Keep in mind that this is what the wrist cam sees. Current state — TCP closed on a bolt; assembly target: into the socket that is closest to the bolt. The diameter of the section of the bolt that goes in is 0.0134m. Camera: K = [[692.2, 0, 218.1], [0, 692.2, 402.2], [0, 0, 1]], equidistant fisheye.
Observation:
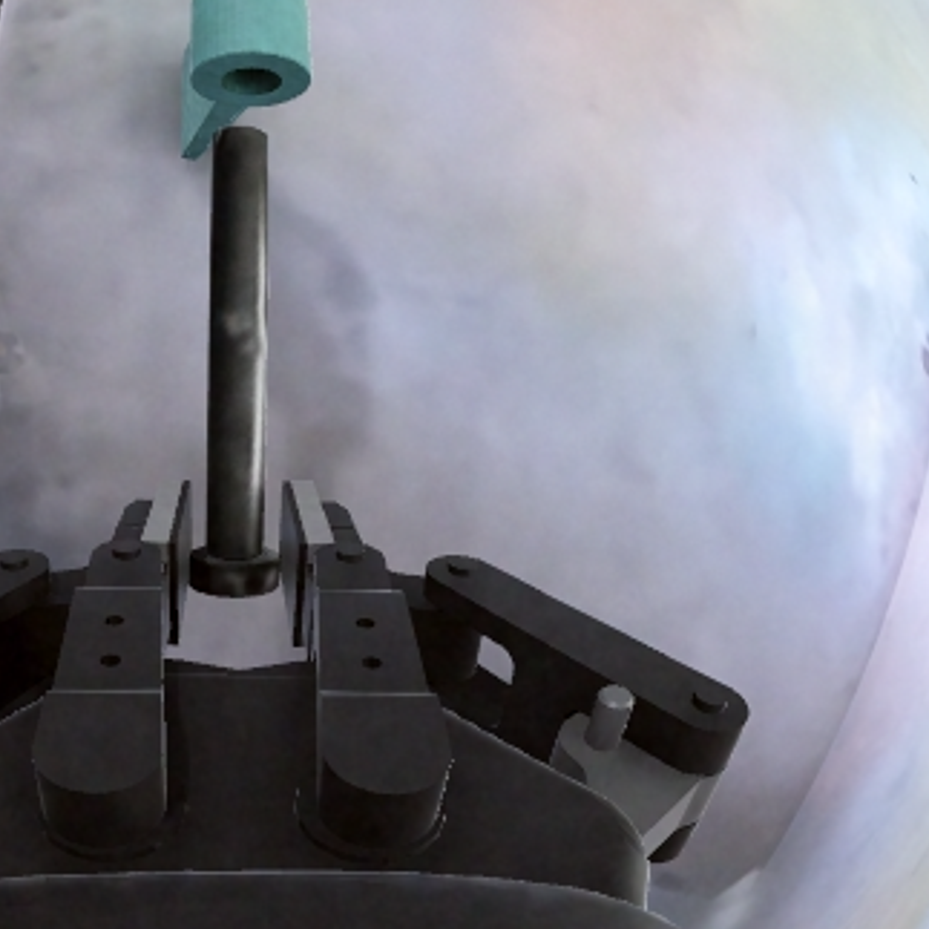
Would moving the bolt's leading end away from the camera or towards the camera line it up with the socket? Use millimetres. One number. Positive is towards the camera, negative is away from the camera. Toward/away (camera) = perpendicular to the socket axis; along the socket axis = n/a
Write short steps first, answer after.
Leading end at [240, 134], socket at [251, 82]
Gap along the axis ≈ 15.5 mm
Pushed straight in, it lands at [239, 78]
Its miss has a component of 3.8 px towards the camera
Scale that way ≈ 1.87 px/mm
Offset = 3.8 / 1.87 = 2.0 mm
Final answer: -2.0
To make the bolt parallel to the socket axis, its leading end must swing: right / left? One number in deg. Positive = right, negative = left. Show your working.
Leading end at [240, 134]
50 mm back along its center line: [238, 344]
If it were straight, that would be at [241, 343]
The difference has a component of 4.0 px left
At about 4.46 px/mm, that's 4.0 / 4.46 = 0.9 mm
Its rear end leans asin(0.9 / 50) = 1° that way, so its leading end points right
Final answer: -1
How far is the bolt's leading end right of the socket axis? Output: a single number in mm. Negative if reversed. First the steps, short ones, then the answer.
Leading end at [240, 134], socket at [251, 82]
Gap along the axis ≈ 15.5 mm
Pushed straight in, it lands at [239, 78]
Its miss has a component of 11.7 px left
Scale that way ≈ 4.1 px/mm
Offset = 11.7 / 4.1 = 2.9 mm
Final answer: -2.9
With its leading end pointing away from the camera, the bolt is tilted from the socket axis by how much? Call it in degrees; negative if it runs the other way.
-3
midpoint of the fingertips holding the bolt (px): [236, 532]
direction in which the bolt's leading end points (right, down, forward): [0.01, -1.00, -0.03]
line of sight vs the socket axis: 62 degrees
